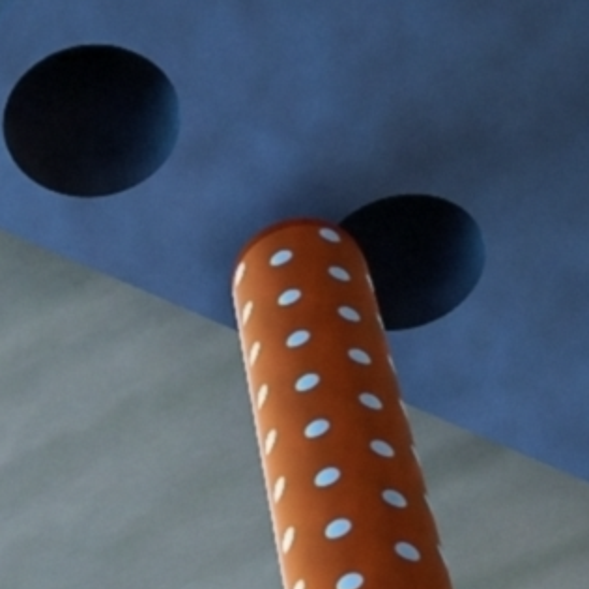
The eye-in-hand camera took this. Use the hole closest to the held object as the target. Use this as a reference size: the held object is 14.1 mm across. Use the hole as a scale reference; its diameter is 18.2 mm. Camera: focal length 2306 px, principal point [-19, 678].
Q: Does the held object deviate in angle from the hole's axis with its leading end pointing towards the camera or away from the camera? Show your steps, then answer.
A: Leading end at [297, 273]
30 mm back along its center line: [333, 435]
If it were straight, that would be at [333, 463]
The difference has a component of 26.0 px towards the camera
At about 7.73 px/mm, that's 26.0 / 7.73 = 3.4 mm
Its tail end leans asin(3.4 / 30) = 7° that way, so its leading end points away from the camera
Final answer: Away
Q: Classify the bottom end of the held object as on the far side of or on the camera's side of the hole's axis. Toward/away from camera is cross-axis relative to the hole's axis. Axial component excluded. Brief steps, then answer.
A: Leading end at [297, 273], hole at [400, 264]
Gap along the axis ≈ 6.4 mm
Pushed straight in, it lands at [291, 237]
Its miss has a component of 52.0 px towards the camera
Scale that way ≈ 7.42 px/mm
Offset = 52.0 / 7.42 = 7.0 mm
Final answer: Camera's side
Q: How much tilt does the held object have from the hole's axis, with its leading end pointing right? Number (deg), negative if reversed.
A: -1
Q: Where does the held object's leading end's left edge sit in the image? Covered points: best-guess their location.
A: [233, 289]
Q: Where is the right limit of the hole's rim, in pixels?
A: [485, 244]
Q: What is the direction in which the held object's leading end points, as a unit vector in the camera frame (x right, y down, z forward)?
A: [-0.01, -0.65, 0.76]
